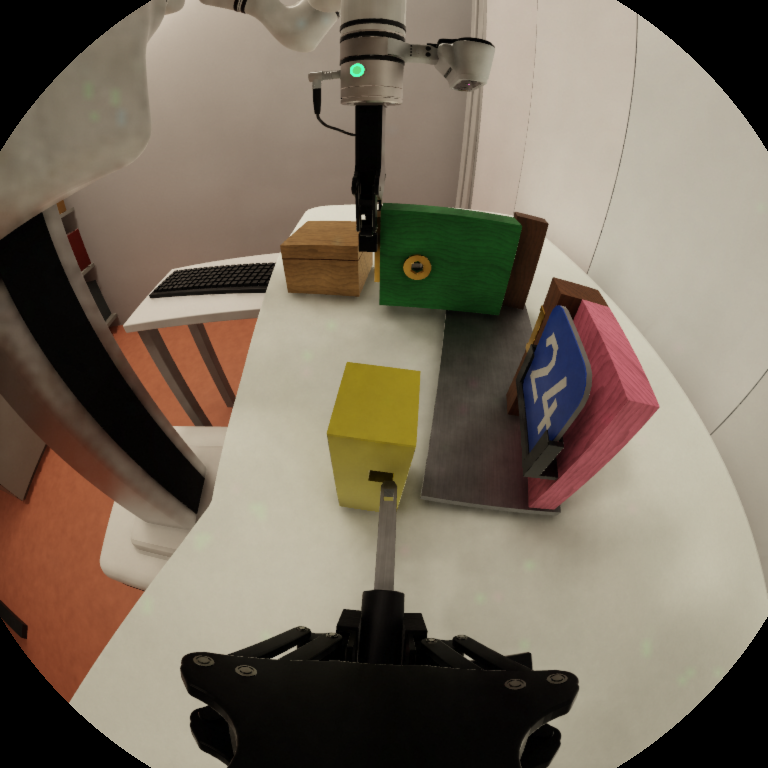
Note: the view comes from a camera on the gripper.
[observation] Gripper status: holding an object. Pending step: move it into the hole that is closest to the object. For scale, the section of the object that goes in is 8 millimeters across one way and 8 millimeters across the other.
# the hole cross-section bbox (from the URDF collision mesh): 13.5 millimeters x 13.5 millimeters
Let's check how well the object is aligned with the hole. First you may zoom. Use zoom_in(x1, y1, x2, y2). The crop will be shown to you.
zoom_in(350, 450, 460, 560)
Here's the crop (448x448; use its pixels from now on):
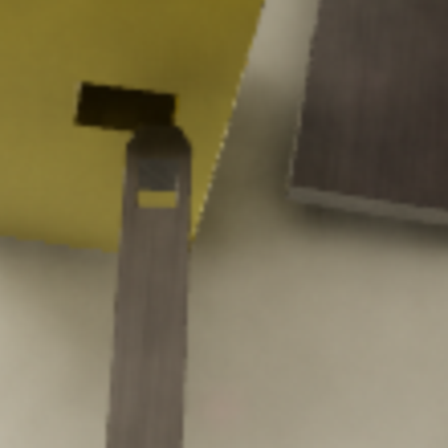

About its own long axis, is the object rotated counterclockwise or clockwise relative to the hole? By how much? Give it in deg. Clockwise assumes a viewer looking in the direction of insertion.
Hard to tell from this view: probably between 15.0° clockwise and 15.0° counterclockwise. A closer look or another angle would help.

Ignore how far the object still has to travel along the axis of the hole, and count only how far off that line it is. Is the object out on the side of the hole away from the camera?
No

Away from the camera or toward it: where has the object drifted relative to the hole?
Toward it

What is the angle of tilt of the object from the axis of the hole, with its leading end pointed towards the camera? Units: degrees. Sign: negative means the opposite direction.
-7.5

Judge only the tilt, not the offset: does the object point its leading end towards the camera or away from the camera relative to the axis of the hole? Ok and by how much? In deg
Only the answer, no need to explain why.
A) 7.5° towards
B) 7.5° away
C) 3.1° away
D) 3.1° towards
B

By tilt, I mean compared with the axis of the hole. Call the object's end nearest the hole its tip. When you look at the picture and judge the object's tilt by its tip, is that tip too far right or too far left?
The tip is too far left.

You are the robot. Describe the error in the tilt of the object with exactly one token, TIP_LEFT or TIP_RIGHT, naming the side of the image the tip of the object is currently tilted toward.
TIP_LEFT

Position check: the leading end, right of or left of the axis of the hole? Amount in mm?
right, 4.7 mm

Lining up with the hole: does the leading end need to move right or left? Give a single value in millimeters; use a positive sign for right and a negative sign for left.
-4.7
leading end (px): (159, 134)
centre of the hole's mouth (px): (125, 110)
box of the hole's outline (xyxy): [74, 81, 181, 137]
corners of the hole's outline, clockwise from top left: (76, 81), (181, 95), (172, 137), (74, 124)
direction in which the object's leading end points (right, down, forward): [0.05, -0.64, 0.77]
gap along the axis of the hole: 5.7 mm
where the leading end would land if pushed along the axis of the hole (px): (164, 94)
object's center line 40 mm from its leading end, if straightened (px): (120, 445)
